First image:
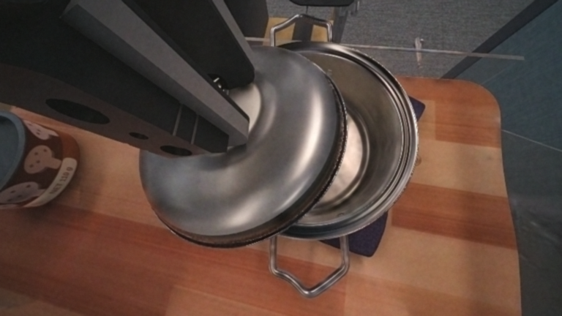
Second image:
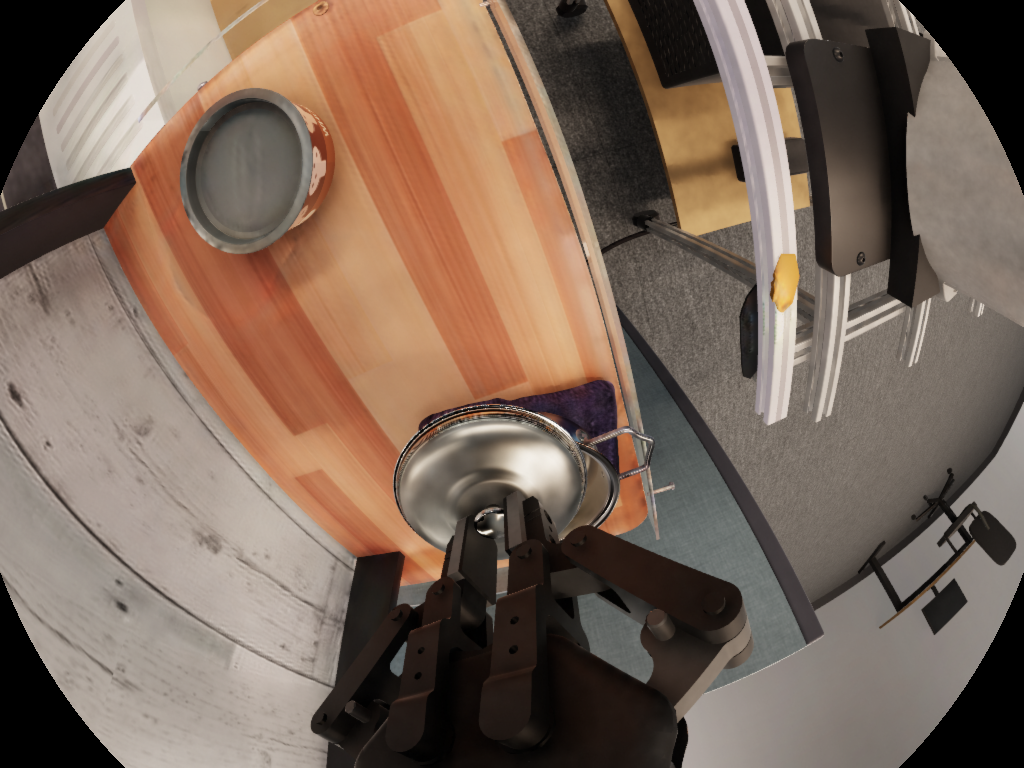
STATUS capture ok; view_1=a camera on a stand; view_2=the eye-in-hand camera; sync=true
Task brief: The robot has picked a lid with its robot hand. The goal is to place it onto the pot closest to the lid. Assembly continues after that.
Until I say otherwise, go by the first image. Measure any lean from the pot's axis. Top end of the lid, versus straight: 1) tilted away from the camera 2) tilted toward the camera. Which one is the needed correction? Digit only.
2
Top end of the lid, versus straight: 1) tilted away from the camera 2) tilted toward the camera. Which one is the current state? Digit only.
1
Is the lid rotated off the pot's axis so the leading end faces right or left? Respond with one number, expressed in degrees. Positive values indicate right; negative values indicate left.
+5.1
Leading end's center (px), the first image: (234, 129)
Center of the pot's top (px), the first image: (304, 128)
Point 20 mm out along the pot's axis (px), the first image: (306, 106)
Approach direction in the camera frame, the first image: [0.09, 0.23, 0.97]
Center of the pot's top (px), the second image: (528, 504)
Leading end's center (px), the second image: (491, 492)
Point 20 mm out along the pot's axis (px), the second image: (532, 535)
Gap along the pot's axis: 10.9 mm
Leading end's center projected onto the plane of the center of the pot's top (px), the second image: (490, 475)
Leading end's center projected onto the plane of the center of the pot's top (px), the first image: (242, 138)
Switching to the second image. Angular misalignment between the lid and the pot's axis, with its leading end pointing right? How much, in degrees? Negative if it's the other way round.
-2.7
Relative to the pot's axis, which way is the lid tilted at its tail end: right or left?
Right
